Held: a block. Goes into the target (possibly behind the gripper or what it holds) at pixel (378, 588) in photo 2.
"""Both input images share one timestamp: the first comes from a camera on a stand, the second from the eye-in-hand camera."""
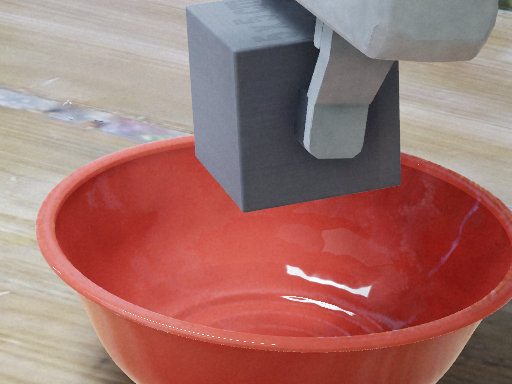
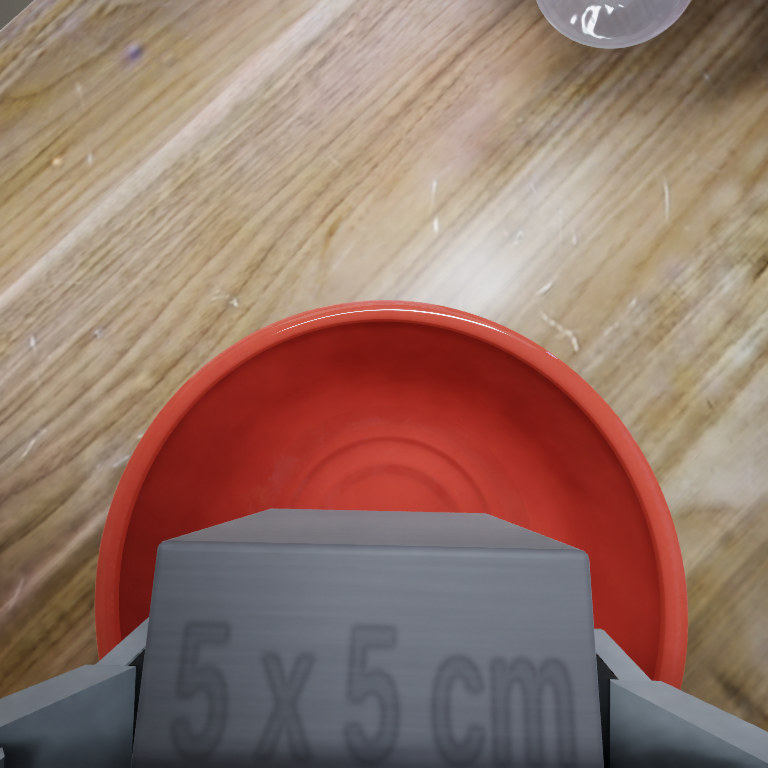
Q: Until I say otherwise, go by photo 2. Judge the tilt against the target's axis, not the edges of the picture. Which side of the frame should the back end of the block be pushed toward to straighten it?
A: Left

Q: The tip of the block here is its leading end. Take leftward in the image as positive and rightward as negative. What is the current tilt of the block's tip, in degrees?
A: 2°

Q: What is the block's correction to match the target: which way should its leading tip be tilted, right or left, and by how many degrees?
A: Right, 2 degrees

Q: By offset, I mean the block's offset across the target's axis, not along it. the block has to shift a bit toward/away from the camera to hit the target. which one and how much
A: toward, 3 mm

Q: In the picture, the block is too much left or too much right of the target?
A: Too much right

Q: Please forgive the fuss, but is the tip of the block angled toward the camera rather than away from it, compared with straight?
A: No

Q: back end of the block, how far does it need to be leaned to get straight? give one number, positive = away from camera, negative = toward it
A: +6°
